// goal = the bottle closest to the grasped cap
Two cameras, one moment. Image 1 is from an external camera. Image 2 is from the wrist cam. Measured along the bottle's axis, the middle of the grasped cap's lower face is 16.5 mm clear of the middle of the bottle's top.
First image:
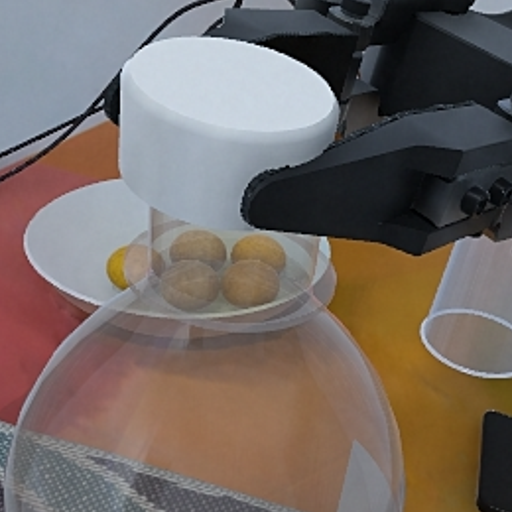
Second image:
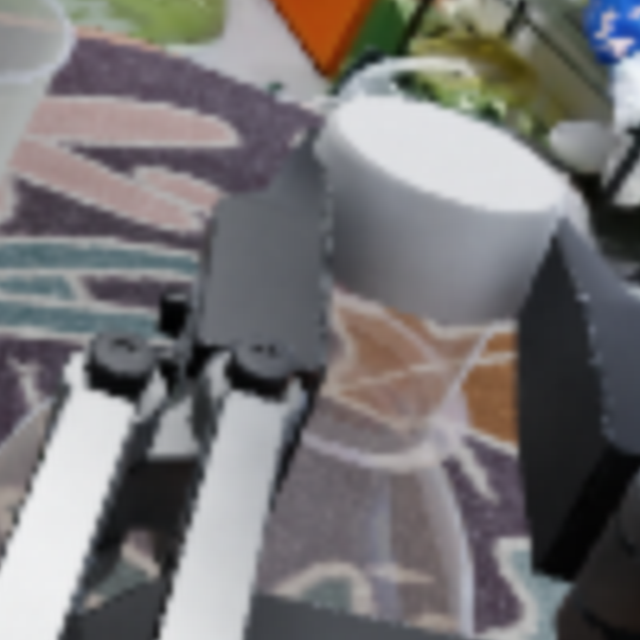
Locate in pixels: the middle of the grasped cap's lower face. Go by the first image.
x=223, y=172

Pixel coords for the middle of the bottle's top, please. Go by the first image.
x=233, y=259

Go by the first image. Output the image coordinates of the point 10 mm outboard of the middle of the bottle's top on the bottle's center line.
x=237, y=207

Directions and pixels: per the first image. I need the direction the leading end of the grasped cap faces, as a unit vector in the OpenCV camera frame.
[-0.21, 0.71, 0.67]

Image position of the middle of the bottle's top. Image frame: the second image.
x=349, y=360

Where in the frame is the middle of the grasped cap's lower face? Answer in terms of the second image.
x=409, y=255

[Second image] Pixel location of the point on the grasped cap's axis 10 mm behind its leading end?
x=435, y=188

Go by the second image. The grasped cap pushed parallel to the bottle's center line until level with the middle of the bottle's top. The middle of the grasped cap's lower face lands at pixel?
x=356, y=350

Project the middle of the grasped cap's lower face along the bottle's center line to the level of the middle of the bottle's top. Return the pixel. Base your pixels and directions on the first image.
x=216, y=262

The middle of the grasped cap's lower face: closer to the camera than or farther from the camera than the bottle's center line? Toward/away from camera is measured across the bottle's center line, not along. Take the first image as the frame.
Closer

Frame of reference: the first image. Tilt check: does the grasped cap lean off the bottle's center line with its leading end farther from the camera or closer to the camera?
Farther

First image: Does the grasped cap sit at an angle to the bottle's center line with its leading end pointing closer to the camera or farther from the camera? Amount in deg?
7° farther

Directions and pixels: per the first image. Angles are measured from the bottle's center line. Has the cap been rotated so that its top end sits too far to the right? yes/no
yes

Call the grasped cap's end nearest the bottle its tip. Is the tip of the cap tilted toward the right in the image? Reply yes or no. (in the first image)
no
